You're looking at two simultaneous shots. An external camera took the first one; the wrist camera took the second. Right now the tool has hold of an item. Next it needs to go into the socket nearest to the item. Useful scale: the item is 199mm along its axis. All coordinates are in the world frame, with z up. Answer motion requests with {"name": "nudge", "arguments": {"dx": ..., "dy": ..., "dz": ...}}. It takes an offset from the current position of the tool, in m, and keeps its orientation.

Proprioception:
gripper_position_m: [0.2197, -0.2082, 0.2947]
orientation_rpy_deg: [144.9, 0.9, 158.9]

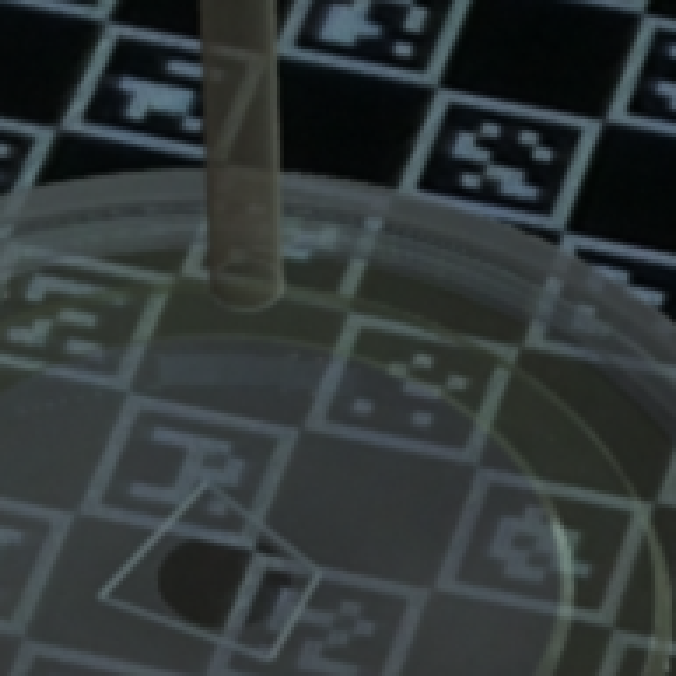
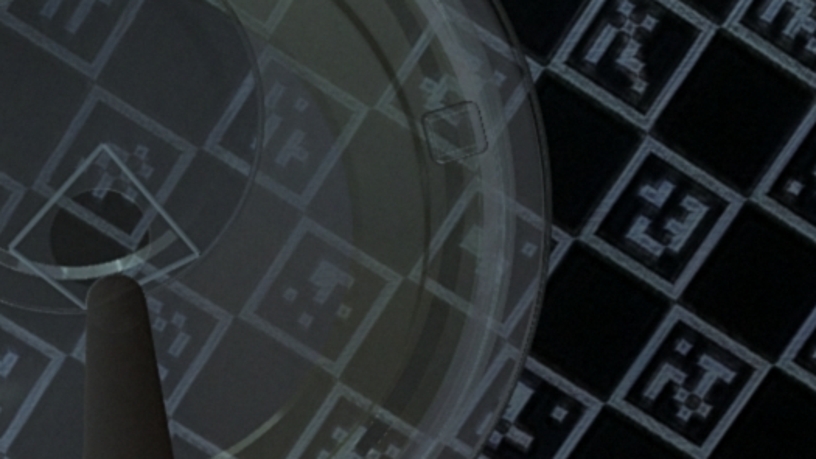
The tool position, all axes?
[0.2197, -0.2082, 0.2947]

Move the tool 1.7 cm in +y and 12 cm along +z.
{"name": "nudge", "arguments": {"dx": 0.0000, "dy": 0.0170, "dz": 0.1200}}
